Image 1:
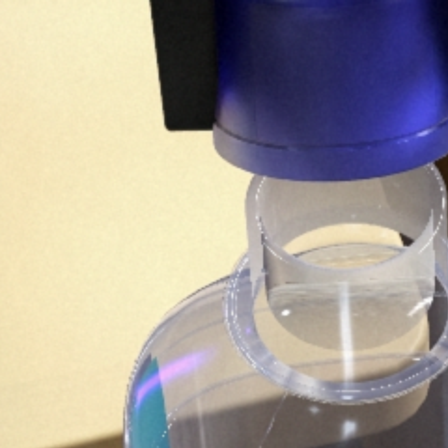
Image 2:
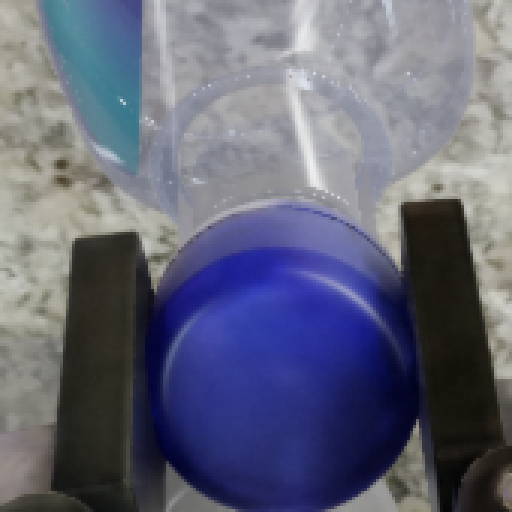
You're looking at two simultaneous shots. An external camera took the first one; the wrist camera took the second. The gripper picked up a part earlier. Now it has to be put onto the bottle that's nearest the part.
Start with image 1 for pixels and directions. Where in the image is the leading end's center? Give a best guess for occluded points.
[339, 137]
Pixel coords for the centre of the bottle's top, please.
[346, 202]
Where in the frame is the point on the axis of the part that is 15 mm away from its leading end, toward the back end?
[333, 20]
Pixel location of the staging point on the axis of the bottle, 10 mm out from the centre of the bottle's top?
[343, 148]
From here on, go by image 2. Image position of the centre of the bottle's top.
[279, 262]
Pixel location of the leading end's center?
[281, 324]
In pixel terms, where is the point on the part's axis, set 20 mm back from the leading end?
[279, 382]
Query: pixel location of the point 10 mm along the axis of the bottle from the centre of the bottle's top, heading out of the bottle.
[284, 318]
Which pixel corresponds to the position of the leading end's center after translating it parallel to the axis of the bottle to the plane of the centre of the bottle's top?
[275, 259]
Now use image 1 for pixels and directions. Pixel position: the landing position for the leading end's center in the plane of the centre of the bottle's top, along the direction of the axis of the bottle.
[342, 199]
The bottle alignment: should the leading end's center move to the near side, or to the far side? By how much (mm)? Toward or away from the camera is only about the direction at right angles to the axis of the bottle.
Near side, 1 mm
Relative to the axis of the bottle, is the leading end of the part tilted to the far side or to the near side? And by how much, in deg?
Near side, 27°
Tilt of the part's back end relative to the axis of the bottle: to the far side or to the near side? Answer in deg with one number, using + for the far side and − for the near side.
+27
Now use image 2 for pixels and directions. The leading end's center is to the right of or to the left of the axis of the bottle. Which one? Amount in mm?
0 mm
